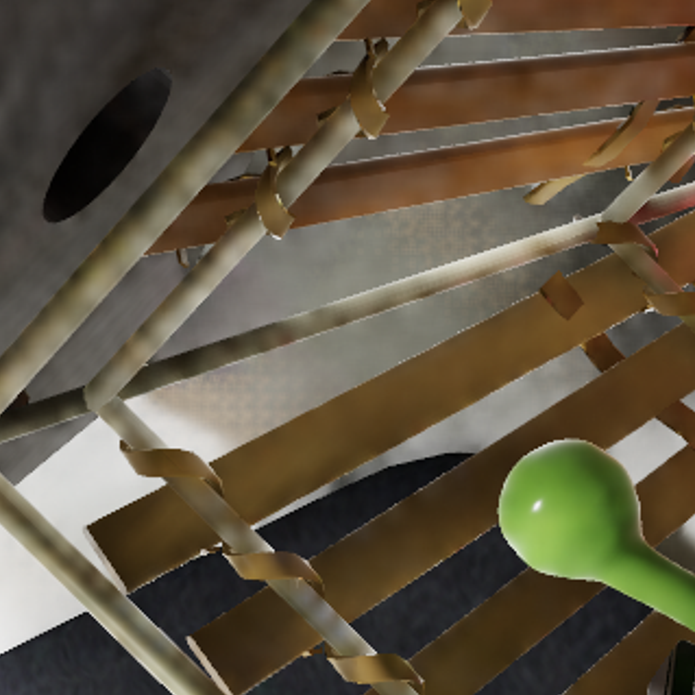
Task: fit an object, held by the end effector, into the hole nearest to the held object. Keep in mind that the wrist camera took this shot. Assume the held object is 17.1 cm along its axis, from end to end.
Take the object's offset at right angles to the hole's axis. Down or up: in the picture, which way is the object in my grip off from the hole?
up
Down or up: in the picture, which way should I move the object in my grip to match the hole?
down
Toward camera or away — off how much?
5 mm away from the camera.
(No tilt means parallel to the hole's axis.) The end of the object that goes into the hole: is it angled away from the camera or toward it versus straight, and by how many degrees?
Toward the camera, 3°
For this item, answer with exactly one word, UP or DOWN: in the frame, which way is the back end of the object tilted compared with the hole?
DOWN
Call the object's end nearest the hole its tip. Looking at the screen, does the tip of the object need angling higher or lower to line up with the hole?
Lower
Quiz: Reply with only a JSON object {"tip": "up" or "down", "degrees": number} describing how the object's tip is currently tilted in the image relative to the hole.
{"tip": "up", "degrees": 2}
